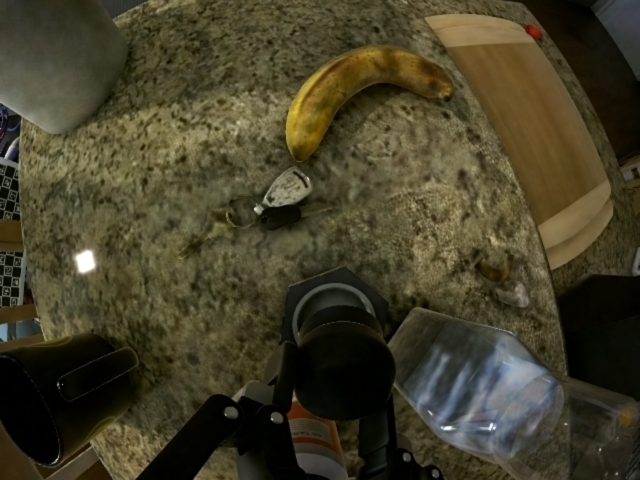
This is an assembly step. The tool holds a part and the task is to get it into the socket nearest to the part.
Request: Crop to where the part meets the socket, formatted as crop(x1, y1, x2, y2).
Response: crop(250, 290, 410, 450)
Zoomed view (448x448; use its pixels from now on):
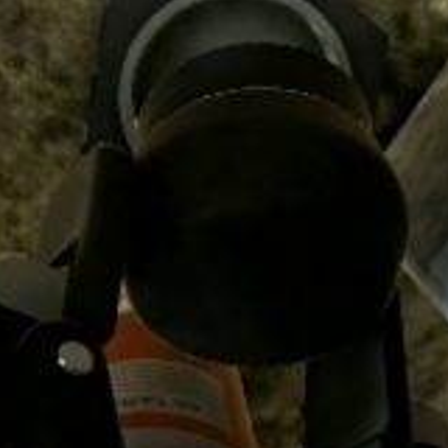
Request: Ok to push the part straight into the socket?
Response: Not yet. Tilt the part's rear end 4.8 deg right and 26.1 deg toward the top of the picture, pivoting on its leading end. Move the part 0.7 mm left and 3.9 mm toward the top of the picture. Then guide it straight in.
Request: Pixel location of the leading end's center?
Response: (254, 139)
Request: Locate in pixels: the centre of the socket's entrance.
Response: (237, 97)
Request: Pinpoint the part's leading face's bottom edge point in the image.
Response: (251, 221)
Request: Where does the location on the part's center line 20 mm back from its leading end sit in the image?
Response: (257, 206)
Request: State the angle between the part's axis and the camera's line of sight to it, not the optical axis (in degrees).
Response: 39.5
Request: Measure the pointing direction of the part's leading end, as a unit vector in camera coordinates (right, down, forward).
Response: [0.03, -0.34, 0.94]
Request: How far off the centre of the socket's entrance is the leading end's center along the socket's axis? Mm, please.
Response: Unclear when looking along the axis: about 18 to 38 mm. A side view would help.
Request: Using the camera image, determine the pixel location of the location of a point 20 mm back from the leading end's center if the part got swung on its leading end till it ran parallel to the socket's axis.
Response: (269, 164)
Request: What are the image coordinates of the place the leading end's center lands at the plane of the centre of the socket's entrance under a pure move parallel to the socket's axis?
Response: (240, 114)
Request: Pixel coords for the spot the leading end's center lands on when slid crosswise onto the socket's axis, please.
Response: (251, 120)
